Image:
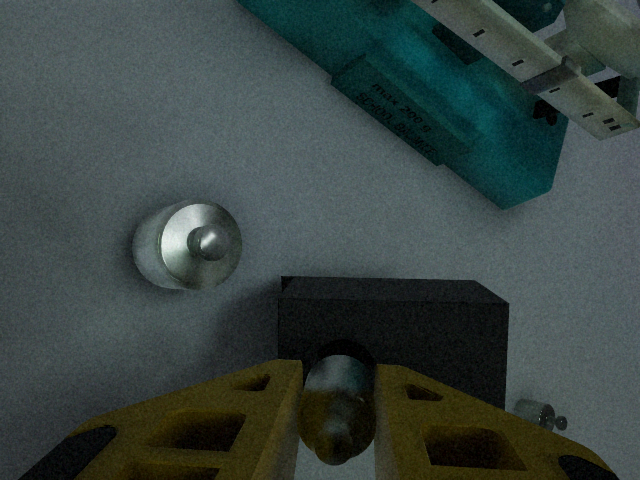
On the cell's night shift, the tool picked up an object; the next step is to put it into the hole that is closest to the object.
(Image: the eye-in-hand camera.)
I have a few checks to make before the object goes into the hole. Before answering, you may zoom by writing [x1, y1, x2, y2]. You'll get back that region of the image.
[240, 290, 430, 480]
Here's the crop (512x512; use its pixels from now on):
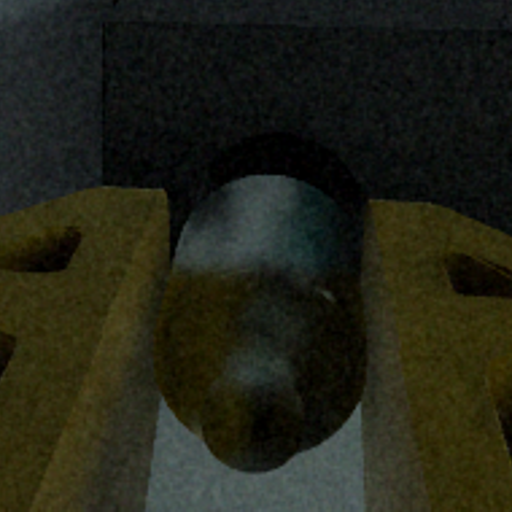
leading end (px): (270, 259)
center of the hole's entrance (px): (278, 214)
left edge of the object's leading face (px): (177, 249)
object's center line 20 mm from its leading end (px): (254, 406)
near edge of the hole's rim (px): (285, 132)
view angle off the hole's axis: 19.4°
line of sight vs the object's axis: 26.1°

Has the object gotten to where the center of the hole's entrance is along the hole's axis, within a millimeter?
no
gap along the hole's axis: 17.6 mm
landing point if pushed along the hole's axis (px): (277, 186)
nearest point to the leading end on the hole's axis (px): (272, 292)
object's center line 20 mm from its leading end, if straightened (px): (259, 381)

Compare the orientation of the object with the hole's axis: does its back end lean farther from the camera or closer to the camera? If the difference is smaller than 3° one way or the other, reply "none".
farther

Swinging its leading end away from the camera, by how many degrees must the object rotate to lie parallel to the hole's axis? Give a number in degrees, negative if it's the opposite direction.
4.8

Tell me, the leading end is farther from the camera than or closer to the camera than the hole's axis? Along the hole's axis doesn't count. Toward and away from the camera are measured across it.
closer

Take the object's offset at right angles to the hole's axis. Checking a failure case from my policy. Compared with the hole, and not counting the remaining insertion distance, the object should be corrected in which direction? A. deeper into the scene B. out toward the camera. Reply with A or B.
A
